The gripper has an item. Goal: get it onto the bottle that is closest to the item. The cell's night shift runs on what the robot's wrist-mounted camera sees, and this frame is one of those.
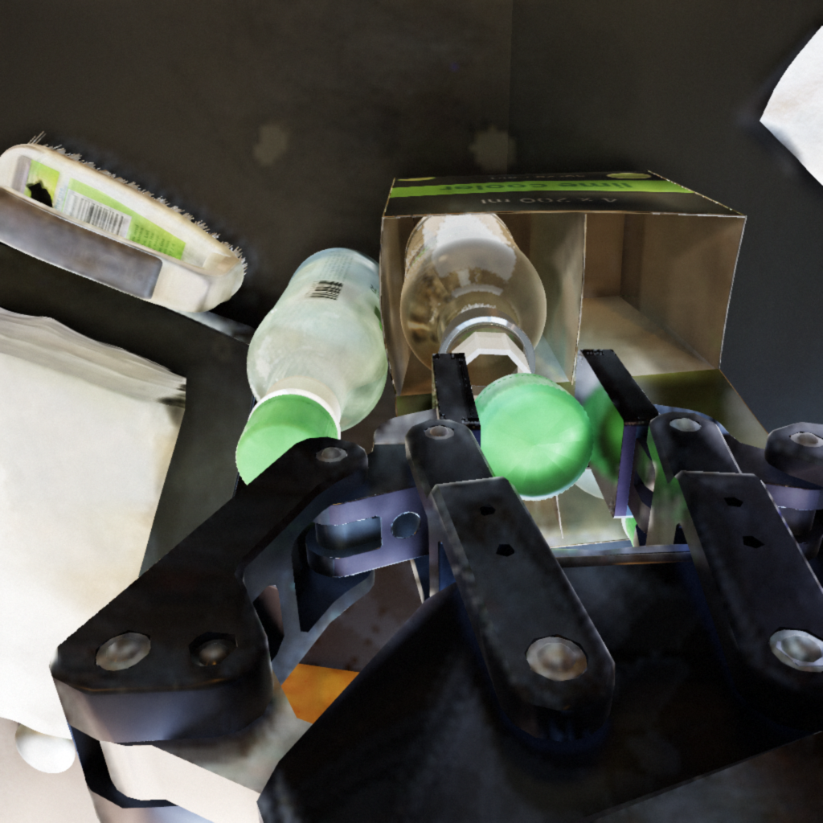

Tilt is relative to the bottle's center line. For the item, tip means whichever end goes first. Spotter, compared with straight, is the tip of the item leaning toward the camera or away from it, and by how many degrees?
Away from the camera, 11.8°

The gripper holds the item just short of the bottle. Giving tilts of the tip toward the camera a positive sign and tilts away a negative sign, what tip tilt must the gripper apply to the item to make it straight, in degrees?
+11.8°

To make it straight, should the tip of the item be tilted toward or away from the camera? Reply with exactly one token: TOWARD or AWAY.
TOWARD

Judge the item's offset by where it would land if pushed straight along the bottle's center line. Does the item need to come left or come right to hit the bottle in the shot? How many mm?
Left, 4.4 mm

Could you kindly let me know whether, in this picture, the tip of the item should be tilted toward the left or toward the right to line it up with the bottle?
The tip should be tilted toward the right.

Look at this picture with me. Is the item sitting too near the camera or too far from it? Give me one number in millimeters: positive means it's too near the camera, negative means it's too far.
-5.3 mm

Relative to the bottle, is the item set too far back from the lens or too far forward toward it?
Too far back from the lens, 5.3 mm.

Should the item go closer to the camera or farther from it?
Closer
